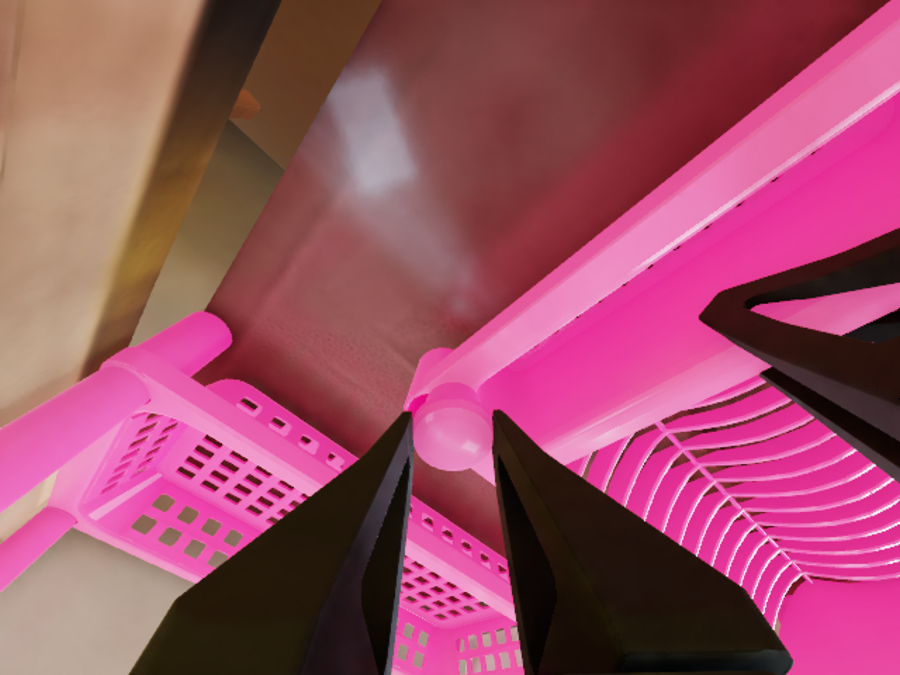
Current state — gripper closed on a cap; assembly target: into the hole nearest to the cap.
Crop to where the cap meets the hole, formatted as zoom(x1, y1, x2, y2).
zoom(370, 320, 530, 480)
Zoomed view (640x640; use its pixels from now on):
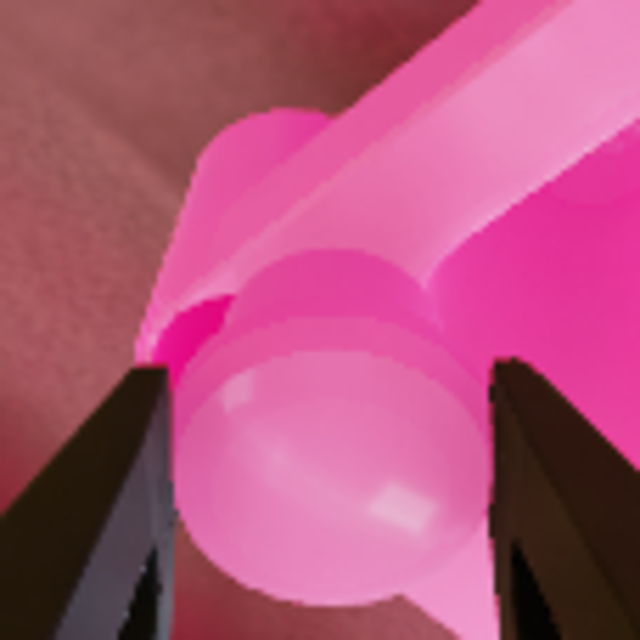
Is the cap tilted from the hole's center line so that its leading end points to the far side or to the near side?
Far side
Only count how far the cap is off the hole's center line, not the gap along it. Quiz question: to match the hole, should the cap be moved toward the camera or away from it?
Away from it
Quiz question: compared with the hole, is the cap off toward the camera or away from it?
Toward it
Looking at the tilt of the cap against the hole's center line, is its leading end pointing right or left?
Left
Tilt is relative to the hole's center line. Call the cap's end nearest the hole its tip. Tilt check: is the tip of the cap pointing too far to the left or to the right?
left
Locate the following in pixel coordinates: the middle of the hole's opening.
(260, 379)
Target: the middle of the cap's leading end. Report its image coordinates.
(332, 345)
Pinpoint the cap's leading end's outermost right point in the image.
(441, 361)
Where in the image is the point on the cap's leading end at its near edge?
(350, 249)
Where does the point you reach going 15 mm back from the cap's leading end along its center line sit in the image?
(332, 445)
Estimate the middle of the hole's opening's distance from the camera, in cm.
14.7 cm
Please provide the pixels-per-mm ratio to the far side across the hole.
6.8
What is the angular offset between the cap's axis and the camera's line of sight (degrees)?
35
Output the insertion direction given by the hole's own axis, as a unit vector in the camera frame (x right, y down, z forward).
[0.13, -0.52, 0.85]
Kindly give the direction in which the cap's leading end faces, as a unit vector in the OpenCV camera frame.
[0.01, -0.39, 0.92]
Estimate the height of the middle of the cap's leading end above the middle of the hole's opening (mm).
5.6
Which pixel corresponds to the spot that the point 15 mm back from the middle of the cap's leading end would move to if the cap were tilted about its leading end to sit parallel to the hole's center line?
(312, 462)
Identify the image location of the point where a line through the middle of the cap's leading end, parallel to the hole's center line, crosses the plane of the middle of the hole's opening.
(338, 307)
